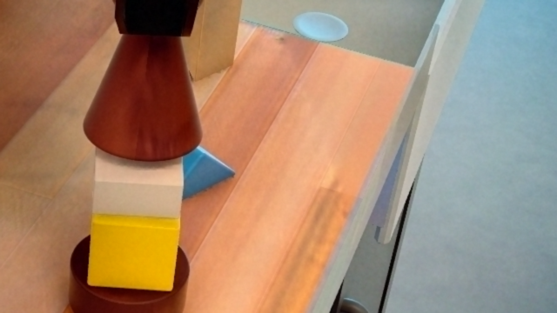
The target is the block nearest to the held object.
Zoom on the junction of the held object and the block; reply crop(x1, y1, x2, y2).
crop(0, 0, 260, 260)
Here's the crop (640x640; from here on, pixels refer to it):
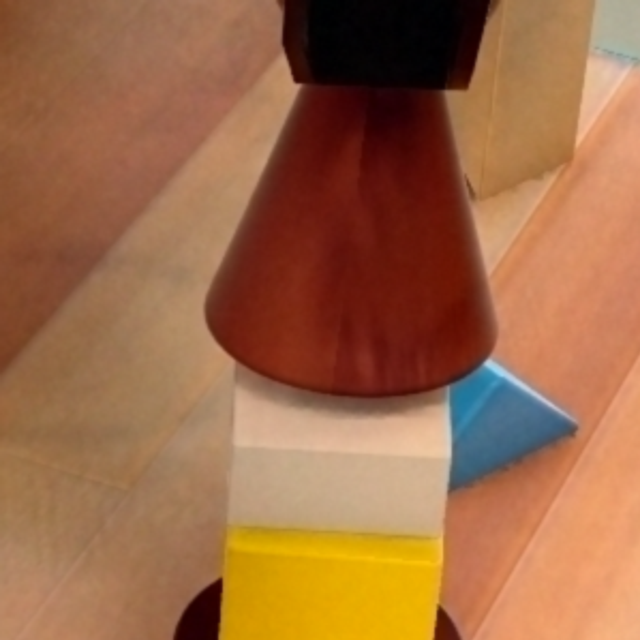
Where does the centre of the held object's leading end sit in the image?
(351, 326)
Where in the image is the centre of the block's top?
(342, 383)
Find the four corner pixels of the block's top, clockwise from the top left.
(236, 313), (448, 327), (453, 456), (230, 443)
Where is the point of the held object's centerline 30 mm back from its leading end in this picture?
(370, 125)
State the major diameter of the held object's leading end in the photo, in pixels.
294 px
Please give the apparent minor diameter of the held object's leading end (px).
145 px
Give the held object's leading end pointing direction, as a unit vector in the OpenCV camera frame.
[-0.13, 0.86, 0.50]
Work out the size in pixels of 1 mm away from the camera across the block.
4.5
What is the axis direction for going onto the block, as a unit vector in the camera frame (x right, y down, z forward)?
[-0.14, 0.80, 0.58]
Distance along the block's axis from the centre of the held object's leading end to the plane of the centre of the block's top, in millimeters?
2.4 mm
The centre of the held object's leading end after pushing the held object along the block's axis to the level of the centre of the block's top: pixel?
(349, 341)
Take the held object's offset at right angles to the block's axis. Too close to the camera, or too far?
Too far.
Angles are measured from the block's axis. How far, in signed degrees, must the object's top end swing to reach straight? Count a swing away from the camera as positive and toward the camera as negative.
-6°
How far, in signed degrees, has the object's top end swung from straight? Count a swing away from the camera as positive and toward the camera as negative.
+6°
